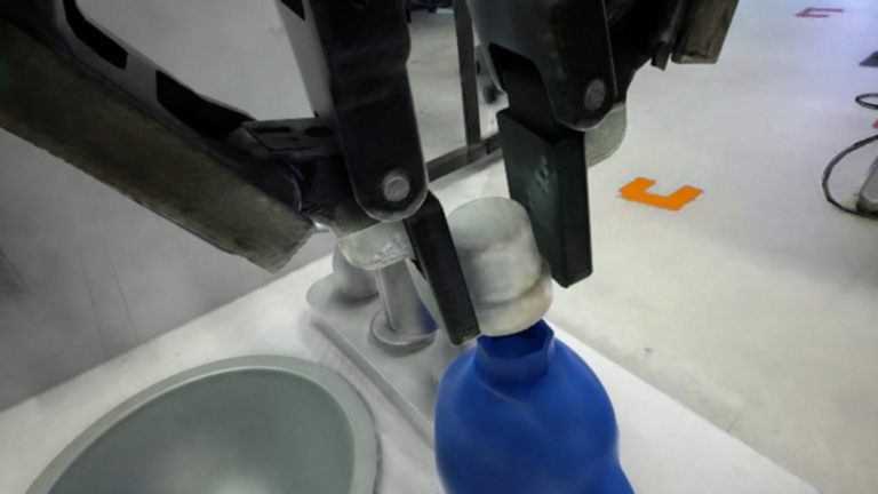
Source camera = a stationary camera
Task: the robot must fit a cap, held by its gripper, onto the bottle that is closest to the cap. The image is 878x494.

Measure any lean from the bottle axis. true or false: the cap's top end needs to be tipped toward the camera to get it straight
false
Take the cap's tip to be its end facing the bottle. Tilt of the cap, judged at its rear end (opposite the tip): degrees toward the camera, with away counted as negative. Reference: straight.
6°
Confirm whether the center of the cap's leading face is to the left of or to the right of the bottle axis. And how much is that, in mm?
Left, 2 mm
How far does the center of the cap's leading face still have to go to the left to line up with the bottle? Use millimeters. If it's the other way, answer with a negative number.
-2
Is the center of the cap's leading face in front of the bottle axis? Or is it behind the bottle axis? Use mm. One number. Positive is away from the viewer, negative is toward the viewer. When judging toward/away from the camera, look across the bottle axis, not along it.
-2
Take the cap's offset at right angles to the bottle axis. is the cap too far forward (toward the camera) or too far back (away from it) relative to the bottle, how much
too far forward, 2 mm
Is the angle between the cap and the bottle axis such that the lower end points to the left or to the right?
Right
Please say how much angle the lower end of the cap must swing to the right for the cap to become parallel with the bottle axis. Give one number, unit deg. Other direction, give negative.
-6
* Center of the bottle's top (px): x=514, y=334
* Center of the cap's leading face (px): x=501, y=298
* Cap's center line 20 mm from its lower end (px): x=487, y=233
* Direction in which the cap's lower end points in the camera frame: [0.23, 0.76, 0.61]
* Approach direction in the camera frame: [0.13, 0.83, 0.54]
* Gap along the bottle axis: 14 mm
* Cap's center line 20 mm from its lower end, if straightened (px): x=495, y=227
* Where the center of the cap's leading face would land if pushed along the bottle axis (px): x=505, y=340
